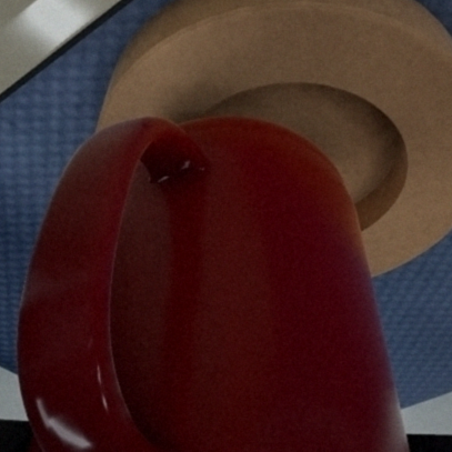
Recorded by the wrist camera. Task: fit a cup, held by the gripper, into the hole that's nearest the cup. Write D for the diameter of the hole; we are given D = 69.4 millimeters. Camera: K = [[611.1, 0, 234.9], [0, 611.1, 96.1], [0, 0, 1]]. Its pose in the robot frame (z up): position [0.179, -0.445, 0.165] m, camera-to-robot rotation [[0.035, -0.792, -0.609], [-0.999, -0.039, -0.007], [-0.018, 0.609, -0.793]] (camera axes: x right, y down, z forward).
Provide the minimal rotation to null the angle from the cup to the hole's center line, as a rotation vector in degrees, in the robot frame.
[0, -2, 0]
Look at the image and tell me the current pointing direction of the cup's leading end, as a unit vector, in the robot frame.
[-0.03, -0.01, -1.00]
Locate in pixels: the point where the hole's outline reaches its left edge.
[174, 178]
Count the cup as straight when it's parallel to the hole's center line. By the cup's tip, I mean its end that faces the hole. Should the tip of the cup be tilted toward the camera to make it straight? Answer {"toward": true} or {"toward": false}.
{"toward": true}
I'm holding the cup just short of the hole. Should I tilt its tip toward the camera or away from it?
Toward the camera.
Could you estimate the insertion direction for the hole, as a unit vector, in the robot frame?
[0.00, 0.00, -1.00]
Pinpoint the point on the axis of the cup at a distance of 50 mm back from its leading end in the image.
[223, 381]
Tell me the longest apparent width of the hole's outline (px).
235 px
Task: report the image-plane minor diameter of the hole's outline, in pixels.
167 px
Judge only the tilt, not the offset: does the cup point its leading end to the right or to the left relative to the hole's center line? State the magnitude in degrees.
0 deg
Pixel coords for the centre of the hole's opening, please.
[289, 176]
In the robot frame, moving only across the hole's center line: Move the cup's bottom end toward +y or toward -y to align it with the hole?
-y
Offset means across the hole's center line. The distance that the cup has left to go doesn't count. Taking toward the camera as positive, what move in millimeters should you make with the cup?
-7.3 mm
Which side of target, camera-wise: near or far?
Near.
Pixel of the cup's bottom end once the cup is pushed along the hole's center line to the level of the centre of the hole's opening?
[232, 159]
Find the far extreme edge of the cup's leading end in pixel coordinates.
[235, 275]
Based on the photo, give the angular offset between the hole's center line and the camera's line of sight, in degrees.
45 deg
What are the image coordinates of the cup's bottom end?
[230, 203]
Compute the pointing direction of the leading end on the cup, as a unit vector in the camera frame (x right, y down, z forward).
[0.02, -0.59, 0.81]
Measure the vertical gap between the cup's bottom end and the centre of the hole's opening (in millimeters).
17.2 mm
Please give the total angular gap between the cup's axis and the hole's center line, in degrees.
2 deg
